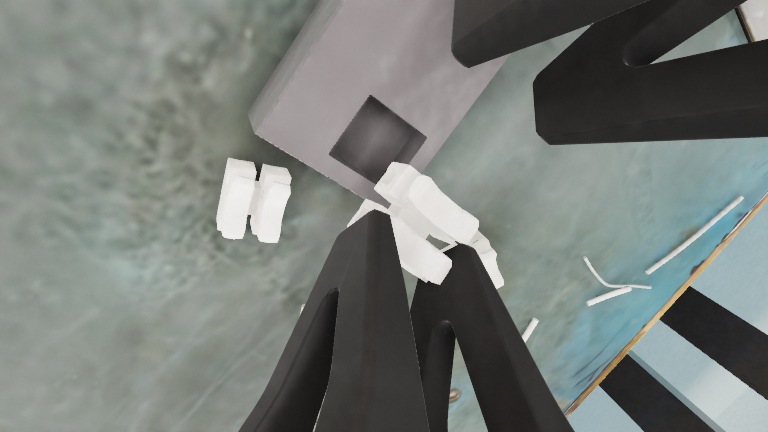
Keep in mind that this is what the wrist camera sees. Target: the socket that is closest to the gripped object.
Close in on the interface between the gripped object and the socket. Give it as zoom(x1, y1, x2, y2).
zoom(200, 0, 510, 310)
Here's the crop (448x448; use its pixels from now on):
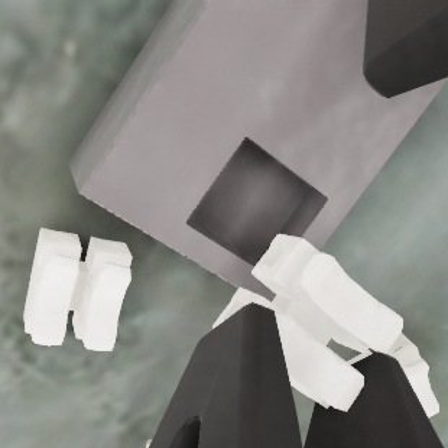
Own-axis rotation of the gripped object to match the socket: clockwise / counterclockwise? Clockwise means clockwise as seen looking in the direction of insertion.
Counterclockwise
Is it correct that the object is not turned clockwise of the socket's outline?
No
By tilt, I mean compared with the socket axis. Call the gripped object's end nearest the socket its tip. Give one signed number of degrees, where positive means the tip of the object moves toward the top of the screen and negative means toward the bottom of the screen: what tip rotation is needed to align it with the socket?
15
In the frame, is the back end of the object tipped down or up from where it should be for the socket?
up
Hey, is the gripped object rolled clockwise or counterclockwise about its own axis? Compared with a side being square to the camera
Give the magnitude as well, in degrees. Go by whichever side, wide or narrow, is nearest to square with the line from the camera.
14° clockwise
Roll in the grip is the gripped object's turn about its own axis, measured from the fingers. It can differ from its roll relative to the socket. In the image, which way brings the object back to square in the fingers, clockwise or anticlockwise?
anticlockwise
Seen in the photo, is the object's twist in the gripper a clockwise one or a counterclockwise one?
It's a clockwise twist.
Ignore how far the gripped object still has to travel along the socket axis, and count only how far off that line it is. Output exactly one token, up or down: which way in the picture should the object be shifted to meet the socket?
up
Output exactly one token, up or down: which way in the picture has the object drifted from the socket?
down
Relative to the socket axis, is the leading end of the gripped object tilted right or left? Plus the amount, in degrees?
5° left
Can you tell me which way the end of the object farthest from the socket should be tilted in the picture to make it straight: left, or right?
Left
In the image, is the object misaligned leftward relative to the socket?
Yes
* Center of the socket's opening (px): (259,210)
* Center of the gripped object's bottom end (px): (289,315)
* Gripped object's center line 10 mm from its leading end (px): (321,329)
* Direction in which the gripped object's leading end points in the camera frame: [-0.41, -0.18, 0.89]
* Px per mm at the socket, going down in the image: 5.2
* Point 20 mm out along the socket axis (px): (301,249)
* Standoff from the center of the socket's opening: 27.1 mm
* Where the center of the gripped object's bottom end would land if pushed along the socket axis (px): (236,251)
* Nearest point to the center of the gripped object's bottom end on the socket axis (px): (319,267)
